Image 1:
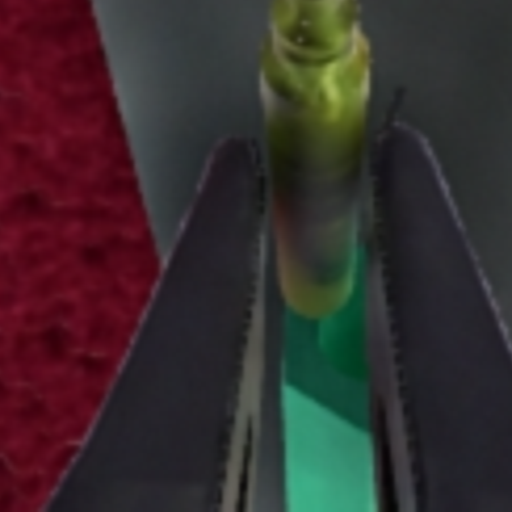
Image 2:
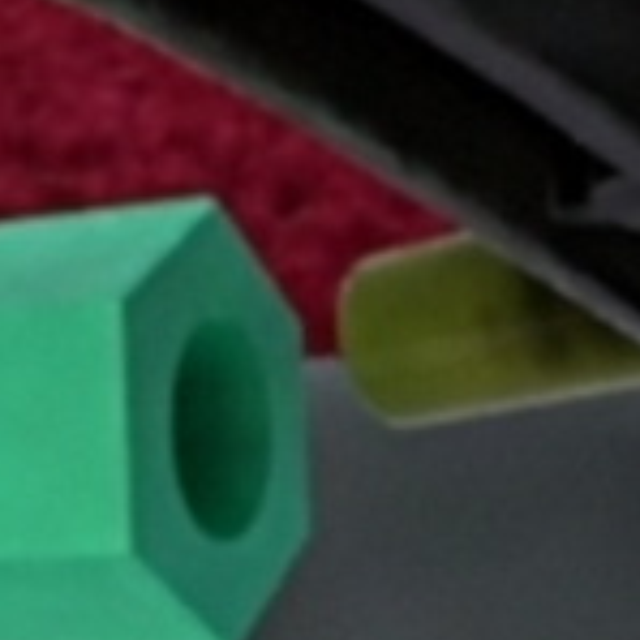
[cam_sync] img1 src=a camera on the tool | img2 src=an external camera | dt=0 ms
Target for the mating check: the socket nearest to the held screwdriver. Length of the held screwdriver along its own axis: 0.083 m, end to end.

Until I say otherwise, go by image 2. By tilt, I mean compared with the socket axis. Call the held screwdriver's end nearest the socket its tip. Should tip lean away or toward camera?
toward
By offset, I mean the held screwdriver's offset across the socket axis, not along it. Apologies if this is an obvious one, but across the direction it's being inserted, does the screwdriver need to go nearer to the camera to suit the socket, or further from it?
nearer
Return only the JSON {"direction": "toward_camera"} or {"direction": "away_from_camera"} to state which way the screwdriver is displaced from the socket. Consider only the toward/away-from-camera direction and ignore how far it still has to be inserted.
{"direction": "away_from_camera"}
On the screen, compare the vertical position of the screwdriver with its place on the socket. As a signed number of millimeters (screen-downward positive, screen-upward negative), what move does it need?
+3.4 mm
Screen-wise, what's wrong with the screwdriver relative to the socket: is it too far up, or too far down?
It's too far up on the screen.
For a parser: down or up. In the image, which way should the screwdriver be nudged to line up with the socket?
down
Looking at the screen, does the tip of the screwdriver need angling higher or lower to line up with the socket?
Higher
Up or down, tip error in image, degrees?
Down 7°
